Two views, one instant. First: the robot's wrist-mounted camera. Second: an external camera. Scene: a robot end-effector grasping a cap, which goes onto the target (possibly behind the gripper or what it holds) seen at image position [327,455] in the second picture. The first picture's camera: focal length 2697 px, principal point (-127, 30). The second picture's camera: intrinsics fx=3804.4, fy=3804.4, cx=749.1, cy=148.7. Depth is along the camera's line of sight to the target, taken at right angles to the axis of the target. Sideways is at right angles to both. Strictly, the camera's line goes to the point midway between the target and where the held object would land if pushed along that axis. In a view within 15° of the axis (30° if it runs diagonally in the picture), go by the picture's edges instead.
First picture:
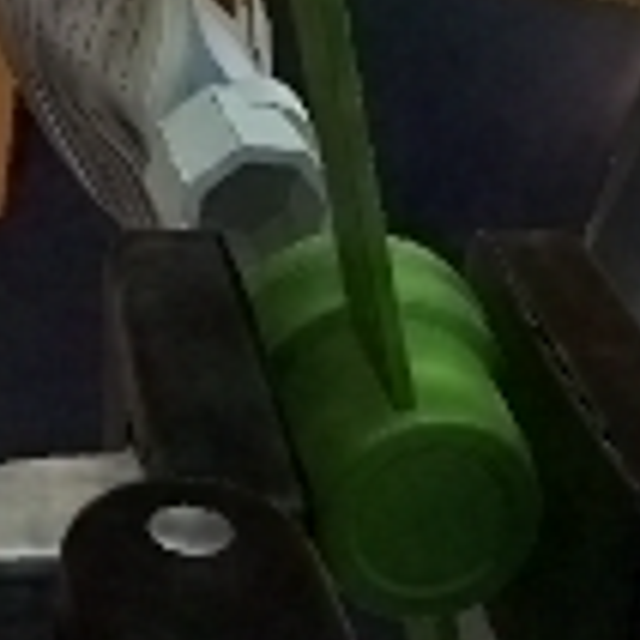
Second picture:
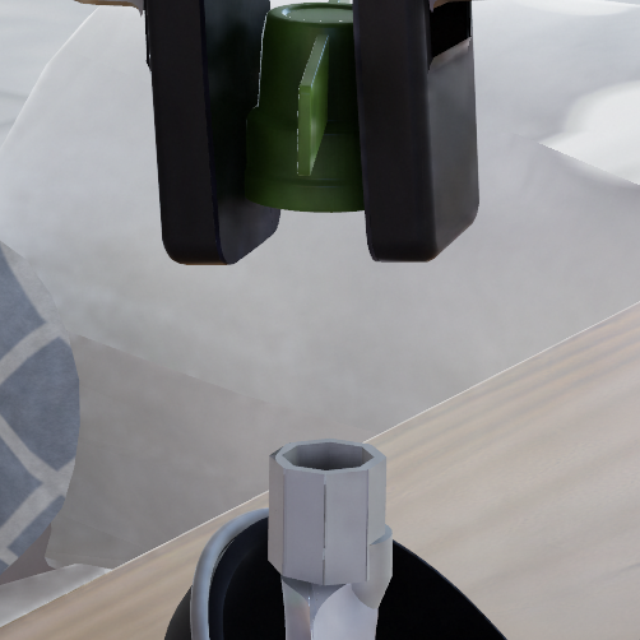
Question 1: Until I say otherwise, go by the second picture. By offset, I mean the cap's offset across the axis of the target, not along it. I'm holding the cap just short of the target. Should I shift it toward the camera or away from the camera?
I should shift it toward the camera.
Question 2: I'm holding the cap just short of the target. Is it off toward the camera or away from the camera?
It's off away from the camera.
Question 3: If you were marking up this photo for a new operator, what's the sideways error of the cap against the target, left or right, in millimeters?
Left, 1 mm
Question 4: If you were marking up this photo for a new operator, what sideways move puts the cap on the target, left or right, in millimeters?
Right, 1 mm
